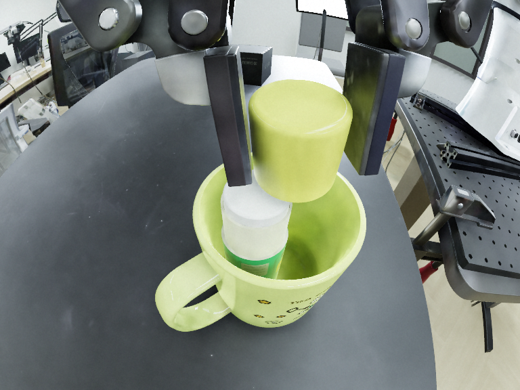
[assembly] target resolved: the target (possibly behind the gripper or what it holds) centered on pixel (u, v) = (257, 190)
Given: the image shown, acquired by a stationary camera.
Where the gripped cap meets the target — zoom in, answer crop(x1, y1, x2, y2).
crop(170, 40, 410, 280)
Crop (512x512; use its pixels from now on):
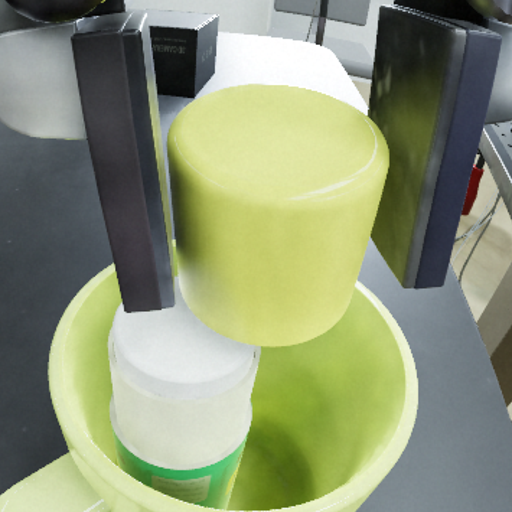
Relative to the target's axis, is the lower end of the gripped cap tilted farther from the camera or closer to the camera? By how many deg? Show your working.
If it were straight, the gripped cap would be seen about 51° from end-on
It's seen about 42° from end-on
Its back end leans 51 - 42 = 9° closer to the camera, so its lower end points farther from the camera
Answer: farther, 9°
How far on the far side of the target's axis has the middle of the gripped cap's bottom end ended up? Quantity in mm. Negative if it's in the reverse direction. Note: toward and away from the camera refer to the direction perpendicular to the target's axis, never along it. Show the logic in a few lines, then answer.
Lower end at (266, 273), target at (185, 321)
Gap along the axis ≈ 4.9 mm
Pushed straight on, it lands at (262, 294)
Its miss has a component of 36.9 px farther from the camera
Scale that way ≈ 3.97 px/mm
Offset = 36.9 / 3.97 = 9.3 mm
Answer: 9.3
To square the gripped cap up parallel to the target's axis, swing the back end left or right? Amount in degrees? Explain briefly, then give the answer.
Lower end at (266, 273)
20 mm back along its center line: (275, 182)
If it were straight, that would be at (284, 173)
The difference has a component of 9.7 px left
At about 6.76 px/mm, that's 9.7 / 6.76 = 1.4 mm
Its back end leans asin(1.4 / 20) = 4° that way, so its lower end points right
Answer: right, 4°
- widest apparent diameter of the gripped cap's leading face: 174 px
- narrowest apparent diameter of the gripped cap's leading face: 130 px
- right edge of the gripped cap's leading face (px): (352, 282)
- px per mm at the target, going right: 5.9
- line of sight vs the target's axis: 44°
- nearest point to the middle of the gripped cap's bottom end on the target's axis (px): (186, 300)
